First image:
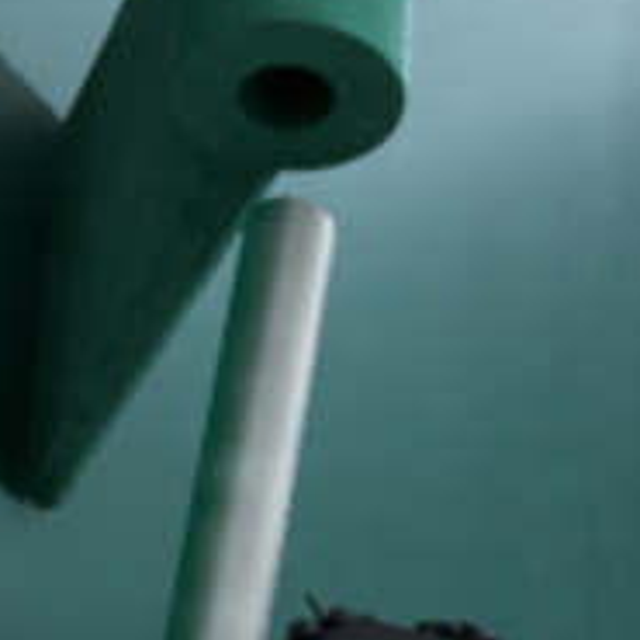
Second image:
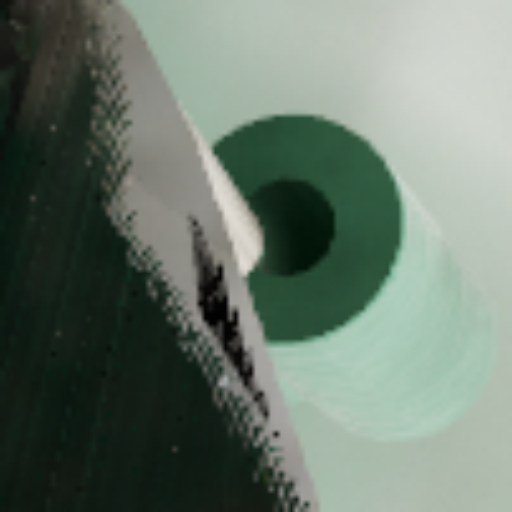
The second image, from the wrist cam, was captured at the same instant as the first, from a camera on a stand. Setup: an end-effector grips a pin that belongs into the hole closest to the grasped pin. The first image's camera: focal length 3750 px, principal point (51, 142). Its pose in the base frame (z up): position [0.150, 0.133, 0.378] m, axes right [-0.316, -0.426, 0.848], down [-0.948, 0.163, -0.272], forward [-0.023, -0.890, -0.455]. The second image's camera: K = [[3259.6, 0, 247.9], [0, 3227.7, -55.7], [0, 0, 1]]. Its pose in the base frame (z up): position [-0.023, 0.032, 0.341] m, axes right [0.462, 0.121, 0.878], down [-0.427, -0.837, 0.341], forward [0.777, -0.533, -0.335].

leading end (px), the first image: (291, 220)
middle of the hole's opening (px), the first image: (286, 97)
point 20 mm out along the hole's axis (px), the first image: (271, 334)
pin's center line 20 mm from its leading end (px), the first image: (249, 450)
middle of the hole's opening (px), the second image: (286, 227)
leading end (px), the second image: (218, 246)
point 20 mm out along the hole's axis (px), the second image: (214, 155)
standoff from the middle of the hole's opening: 7 mm
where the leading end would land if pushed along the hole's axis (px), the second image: (245, 270)
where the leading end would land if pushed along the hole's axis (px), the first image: (296, 135)
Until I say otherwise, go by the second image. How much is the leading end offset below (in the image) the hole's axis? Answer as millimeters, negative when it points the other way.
3
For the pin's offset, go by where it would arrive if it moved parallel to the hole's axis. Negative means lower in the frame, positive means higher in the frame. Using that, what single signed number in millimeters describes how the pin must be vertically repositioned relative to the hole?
+3 mm
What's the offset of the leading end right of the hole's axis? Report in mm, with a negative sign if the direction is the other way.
-3
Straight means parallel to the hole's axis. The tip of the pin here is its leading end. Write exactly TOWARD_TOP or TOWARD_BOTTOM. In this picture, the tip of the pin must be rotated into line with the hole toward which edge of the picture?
TOWARD_TOP
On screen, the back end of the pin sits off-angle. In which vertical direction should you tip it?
Down
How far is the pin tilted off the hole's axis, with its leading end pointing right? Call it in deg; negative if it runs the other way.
0
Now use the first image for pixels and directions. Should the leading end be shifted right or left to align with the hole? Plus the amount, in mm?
1 mm left
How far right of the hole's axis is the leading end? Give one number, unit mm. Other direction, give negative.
1
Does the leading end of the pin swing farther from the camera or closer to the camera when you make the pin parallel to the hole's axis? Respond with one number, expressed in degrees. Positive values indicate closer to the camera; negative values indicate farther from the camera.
4
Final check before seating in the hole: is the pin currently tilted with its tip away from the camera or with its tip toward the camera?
It is tilted with its tip 4° away from the camera.
